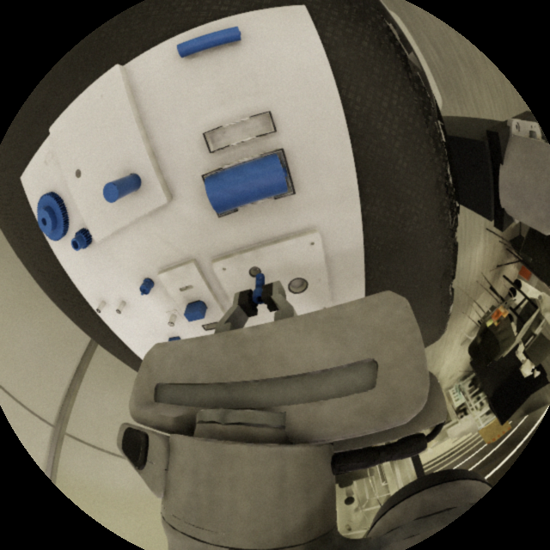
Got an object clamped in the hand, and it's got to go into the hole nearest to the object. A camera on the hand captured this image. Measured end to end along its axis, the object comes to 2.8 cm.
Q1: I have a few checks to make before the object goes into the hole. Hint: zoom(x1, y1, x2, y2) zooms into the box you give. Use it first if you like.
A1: zoom(230, 220, 330, 320)
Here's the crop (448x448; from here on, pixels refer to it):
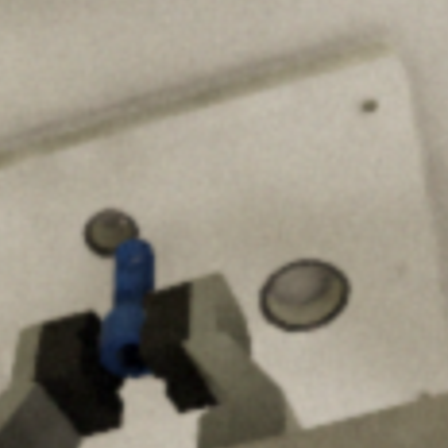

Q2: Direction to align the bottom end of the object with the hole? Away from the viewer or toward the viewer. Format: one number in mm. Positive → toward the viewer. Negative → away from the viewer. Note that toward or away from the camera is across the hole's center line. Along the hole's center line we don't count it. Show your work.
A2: Leading end at [134, 253], hole at [111, 234]
Gap along the axis ≈ 16.6 mm
Pushed straight in, it lands at [132, 209]
Its miss has a component of 24.1 px toward the viewer
Scale that way ≈ 3.79 px/mm
Offset = 24.1 / 3.79 = 6.4 mm
So: -6.4

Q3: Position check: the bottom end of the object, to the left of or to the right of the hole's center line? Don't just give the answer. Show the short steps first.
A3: Leading end at [134, 253], hole at [111, 234]
Gap along the axis ≈ 16.6 mm
Pushed straight in, it lands at [132, 209]
Its miss has a component of 21.9 px to the right
Scale that way ≈ 4.52 px/mm
Offset = 21.9 / 4.52 = 4.8 mm
So: Right

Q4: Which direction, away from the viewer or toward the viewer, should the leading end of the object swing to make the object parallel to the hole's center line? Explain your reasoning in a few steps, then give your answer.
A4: If it were straight, the object would be seen about 35° from end-on
It's seen about 43° from end-on
Its rear end leans 43 - 35 = 8° away from the viewer, so its leading end points toward the viewer
So: Away

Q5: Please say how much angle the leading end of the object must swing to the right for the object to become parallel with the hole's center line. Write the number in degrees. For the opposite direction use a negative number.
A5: -2
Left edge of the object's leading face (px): [114, 253]
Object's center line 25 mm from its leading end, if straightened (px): [137, 330]
